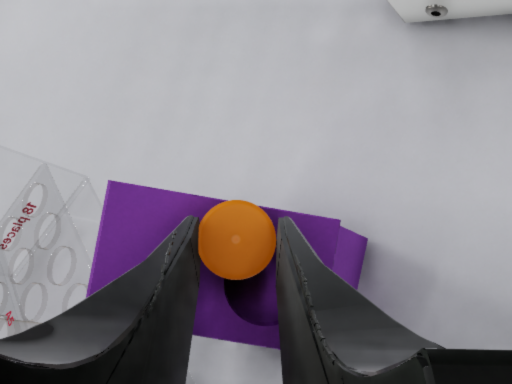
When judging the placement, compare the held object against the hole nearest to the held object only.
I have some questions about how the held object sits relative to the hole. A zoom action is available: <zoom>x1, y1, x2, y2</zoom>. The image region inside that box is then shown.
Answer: <zoom>120, 60, 380, 320</zoom>
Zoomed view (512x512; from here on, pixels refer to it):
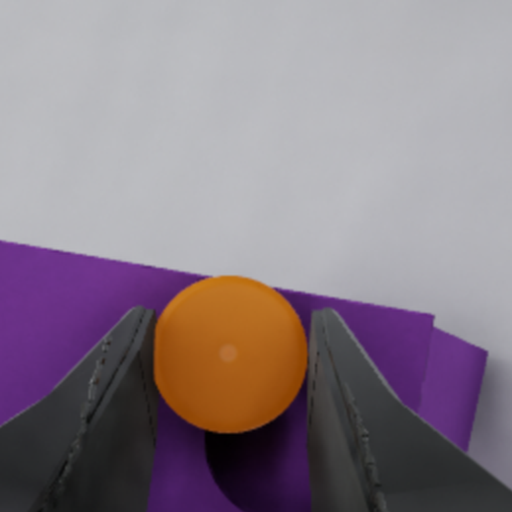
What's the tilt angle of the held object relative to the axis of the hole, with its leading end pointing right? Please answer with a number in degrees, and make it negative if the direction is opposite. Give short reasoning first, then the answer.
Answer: Leading end at (232, 356)
10 mm back along its center line: (228, 353)
If it were straight, that would be at (232, 357)
The difference has a component of 3.8 px left
At about 7.61 px/mm, that's 3.8 / 7.61 = 0.5 mm
Its back end leans asin(0.5 / 10) = 3° that way, so its leading end points right
Final answer: +3
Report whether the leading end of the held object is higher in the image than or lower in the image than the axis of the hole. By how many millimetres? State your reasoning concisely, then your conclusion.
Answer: Leading end at (232, 356), hole at (287, 439)
Gap along the axis ≈ 2.2 mm
Pushed straight in, it lands at (232, 355)
Its miss has a component of 83.6 px up in the image
Scale that way ≈ 7.07 px/mm
Offset = 83.6 / 7.07 = 11.8 mm
Final answer: higher, 11.8 mm
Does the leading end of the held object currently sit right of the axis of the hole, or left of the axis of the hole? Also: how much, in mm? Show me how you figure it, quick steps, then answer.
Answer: Leading end at (232, 356), hole at (287, 439)
Gap along the axis ≈ 2.2 mm
Pushed straight in, it lands at (232, 355)
Its miss has a component of 55.6 px left
Scale that way ≈ 7.03 px/mm
Offset = 55.6 / 7.03 = 7.9 mm
Final answer: left, 7.9 mm
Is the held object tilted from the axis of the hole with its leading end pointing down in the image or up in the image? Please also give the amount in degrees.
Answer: down, 3 degrees
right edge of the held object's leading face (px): (307, 356)
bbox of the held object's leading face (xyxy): [157, 281, 307, 431]
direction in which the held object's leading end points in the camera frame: [0.02, 0.12, 0.99]
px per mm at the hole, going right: 7.0
